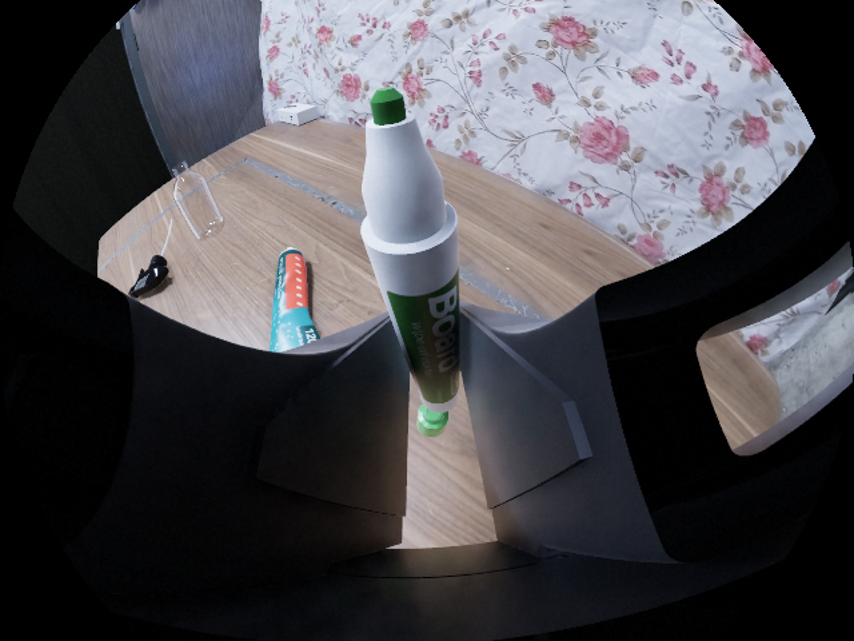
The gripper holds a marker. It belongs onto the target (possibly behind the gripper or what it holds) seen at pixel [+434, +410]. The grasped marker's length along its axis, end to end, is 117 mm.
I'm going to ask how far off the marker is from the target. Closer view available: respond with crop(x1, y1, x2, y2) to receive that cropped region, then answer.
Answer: crop(370, 320, 510, 460)
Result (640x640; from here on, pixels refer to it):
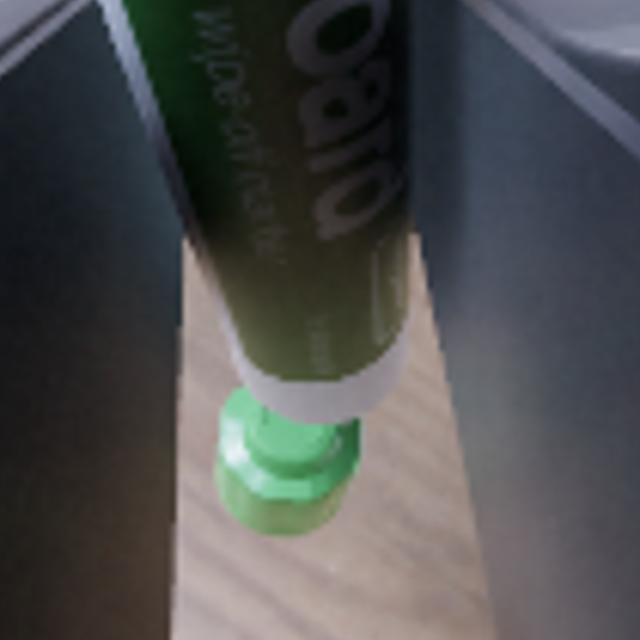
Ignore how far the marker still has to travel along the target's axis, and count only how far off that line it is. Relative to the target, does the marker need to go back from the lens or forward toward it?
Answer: Forward toward the lens, 2 mm.
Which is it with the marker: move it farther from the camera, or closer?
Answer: Move it closer to the camera, 2 mm.
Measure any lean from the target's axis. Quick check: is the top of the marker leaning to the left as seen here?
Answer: Yes.
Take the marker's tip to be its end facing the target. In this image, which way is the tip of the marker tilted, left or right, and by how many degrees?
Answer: Right, 8 degrees
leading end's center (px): (322, 341)
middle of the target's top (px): (295, 416)
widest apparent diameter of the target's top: 96 px
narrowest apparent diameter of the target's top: 91 px
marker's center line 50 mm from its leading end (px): (275, 83)
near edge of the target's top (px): (285, 462)
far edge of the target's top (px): (305, 371)
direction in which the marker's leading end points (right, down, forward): [0.10, 0.55, 0.83]
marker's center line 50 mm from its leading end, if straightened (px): (379, 86)
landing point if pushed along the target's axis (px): (308, 401)
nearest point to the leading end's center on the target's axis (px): (307, 359)
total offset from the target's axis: 2 mm
